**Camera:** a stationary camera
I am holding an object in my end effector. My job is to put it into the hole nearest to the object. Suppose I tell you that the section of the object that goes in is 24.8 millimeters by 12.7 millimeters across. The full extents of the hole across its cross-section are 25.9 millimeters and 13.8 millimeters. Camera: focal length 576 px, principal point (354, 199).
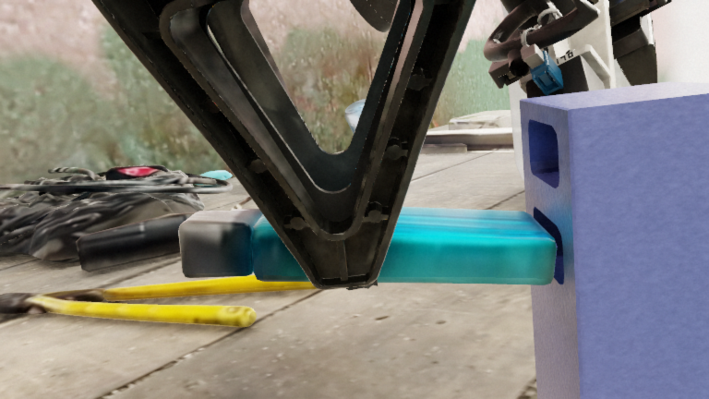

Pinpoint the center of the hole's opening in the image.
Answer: (547, 244)
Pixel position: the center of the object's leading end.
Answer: (544, 247)
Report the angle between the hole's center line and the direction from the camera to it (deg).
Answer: 77
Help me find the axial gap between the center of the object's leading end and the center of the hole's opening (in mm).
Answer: 1
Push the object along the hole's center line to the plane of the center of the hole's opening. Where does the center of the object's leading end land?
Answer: (549, 246)
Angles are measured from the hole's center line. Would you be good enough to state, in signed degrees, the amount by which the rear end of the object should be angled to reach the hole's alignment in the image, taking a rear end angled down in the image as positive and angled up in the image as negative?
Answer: +6°
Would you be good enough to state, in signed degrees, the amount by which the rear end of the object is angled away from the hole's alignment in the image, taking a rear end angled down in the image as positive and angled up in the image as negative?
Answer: -6°
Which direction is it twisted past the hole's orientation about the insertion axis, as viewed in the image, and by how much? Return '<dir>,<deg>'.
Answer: clockwise,2
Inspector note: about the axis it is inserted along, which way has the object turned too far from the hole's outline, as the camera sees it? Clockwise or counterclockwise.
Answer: clockwise
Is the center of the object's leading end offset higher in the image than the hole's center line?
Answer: no
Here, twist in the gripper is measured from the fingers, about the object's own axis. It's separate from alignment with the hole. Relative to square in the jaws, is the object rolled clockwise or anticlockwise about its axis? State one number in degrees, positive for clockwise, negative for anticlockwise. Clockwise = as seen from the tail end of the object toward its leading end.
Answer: -9
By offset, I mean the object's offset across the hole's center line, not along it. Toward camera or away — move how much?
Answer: 2 mm away from the camera.
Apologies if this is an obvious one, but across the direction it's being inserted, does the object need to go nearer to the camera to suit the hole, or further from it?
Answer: further
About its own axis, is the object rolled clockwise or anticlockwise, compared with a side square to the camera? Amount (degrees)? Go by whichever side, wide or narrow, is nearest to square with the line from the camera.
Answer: 19 degrees clockwise
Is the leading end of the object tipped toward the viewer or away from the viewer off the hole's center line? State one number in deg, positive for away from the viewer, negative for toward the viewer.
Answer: +6
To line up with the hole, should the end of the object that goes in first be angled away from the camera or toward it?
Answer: toward
